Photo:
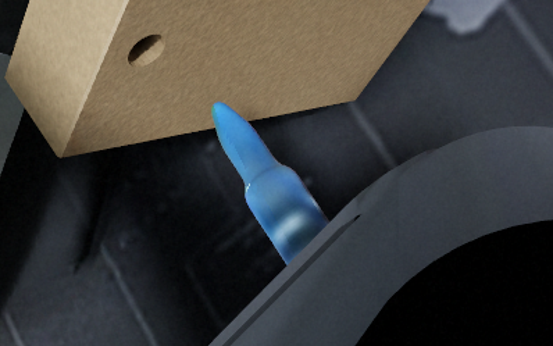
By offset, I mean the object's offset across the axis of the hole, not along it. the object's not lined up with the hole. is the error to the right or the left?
to the right

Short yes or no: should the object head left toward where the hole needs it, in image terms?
Yes

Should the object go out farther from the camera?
No

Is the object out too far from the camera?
Yes
